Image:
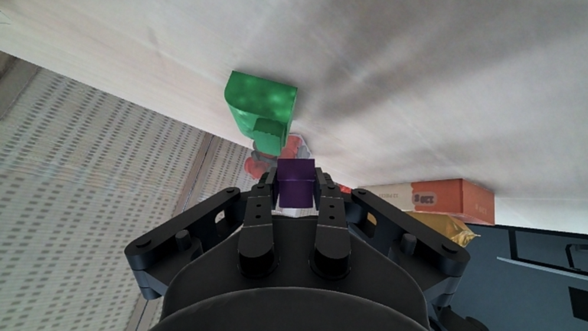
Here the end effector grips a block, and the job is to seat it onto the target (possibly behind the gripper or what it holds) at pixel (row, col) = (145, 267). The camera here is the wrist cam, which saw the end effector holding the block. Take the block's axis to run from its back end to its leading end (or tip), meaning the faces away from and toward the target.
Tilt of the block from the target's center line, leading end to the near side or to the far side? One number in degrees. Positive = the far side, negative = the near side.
-4.5

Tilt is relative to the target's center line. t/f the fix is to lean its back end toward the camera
true

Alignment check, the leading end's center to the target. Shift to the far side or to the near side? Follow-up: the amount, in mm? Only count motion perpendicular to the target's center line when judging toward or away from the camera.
Can't tell exactly from this view: somewhere between 4 mm to the near side and 9 mm to the far side. I'd look again from closer, or from another side.

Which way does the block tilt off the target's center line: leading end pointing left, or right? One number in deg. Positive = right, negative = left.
-13.6

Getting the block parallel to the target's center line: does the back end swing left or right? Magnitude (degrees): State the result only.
left, 13.6°
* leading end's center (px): x=296, y=165
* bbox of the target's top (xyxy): [251, 131, 281, 156]
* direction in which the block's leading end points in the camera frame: [0.01, -0.99, 0.17]
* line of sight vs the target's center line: 70.3°
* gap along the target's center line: 14 mm
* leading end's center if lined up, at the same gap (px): x=263, y=158
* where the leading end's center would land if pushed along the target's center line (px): x=299, y=152
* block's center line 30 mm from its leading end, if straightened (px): x=288, y=195
